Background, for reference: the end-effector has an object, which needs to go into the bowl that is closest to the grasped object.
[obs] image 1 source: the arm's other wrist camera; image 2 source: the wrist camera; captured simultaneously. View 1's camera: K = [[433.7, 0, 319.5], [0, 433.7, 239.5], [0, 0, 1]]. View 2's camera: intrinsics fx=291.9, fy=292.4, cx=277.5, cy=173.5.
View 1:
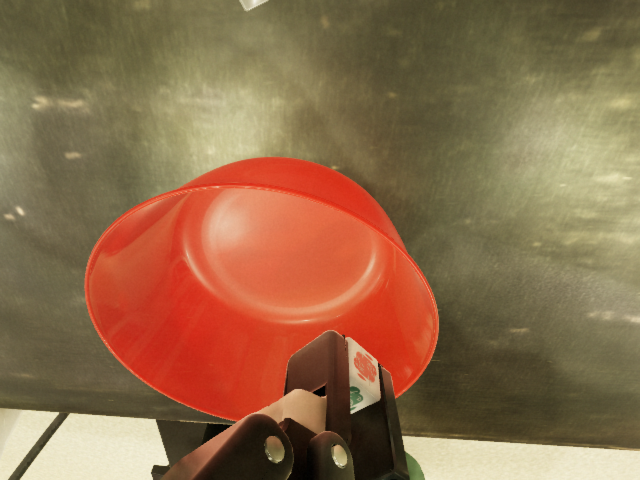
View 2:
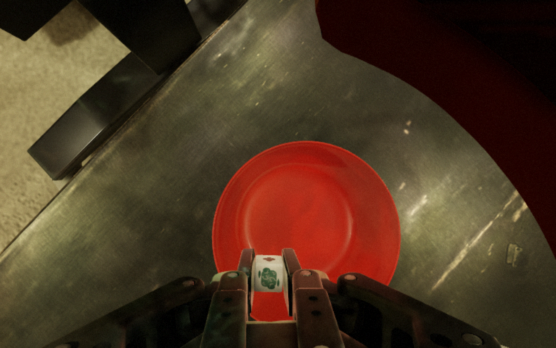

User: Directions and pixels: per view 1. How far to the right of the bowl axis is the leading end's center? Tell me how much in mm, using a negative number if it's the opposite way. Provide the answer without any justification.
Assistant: 30

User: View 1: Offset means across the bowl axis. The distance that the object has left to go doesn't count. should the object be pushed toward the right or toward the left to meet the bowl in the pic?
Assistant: toward the left

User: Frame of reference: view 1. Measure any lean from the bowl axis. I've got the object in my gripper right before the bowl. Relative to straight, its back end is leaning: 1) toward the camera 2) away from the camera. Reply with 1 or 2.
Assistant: 1

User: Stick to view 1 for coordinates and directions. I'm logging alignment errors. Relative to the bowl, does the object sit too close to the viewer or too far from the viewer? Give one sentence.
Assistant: It sits too far from the viewer.

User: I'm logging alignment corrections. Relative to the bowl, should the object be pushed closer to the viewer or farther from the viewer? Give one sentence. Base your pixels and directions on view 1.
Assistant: It should be pushed closer to the viewer.

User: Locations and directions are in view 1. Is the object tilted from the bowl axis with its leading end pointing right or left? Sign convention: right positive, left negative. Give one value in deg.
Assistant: -2.2
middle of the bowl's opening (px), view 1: (259, 334)
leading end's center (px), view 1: (345, 357)
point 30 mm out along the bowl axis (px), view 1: (239, 416)
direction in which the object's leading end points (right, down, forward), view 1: [0.04, -0.57, 0.82]
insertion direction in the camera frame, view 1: [0.08, -0.61, 0.79]
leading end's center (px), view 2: (268, 267)
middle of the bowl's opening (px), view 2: (307, 236)
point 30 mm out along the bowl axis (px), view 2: (315, 247)
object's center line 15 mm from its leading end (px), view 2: (268, 277)
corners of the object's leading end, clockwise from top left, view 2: (255, 254), (281, 255), (280, 281), (254, 280)
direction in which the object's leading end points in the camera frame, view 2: [-0.05, -0.05, 1.00]
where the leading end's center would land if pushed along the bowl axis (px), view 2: (268, 266)
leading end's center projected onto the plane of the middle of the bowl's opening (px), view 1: (346, 349)
